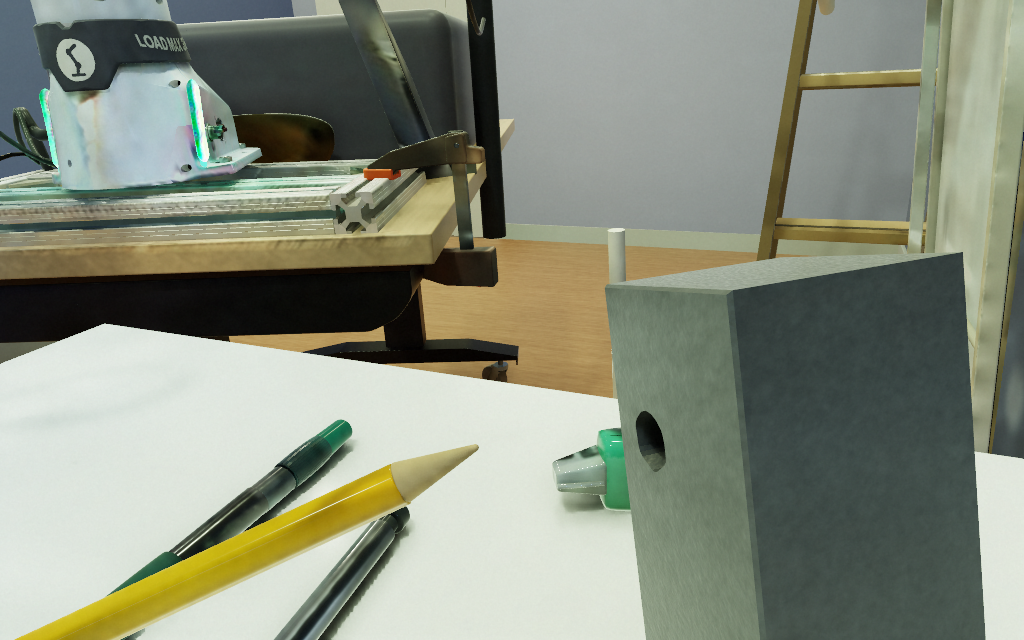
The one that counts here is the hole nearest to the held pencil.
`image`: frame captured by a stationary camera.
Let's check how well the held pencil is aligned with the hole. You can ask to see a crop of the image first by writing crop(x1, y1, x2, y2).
crop(300, 150, 790, 640)
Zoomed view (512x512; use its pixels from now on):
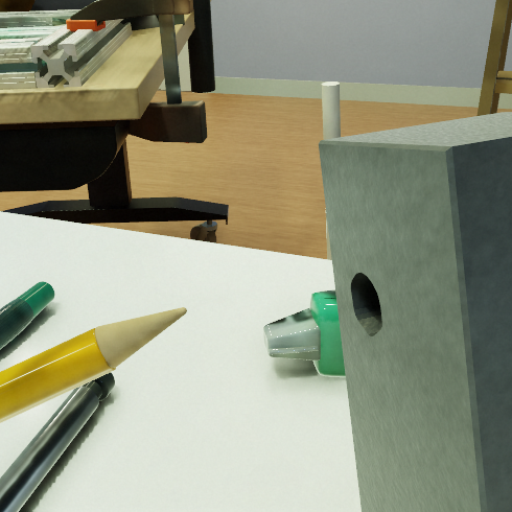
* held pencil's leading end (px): (186, 309)
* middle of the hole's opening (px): (365, 304)
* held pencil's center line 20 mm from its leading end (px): (69, 364)
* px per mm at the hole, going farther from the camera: 2.6
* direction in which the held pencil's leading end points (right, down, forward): [0.90, -0.43, -0.02]
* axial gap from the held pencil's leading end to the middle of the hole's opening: 27.6 mm
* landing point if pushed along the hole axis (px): (349, 275)
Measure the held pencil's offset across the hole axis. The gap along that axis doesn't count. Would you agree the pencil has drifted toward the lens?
No
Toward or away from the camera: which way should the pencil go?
Toward the camera
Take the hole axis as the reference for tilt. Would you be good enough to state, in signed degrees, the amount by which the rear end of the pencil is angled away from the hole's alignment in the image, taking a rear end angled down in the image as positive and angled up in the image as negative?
+13°
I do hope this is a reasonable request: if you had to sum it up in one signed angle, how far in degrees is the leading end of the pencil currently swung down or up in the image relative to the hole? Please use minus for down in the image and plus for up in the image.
+13°
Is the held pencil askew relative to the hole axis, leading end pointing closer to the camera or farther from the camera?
closer
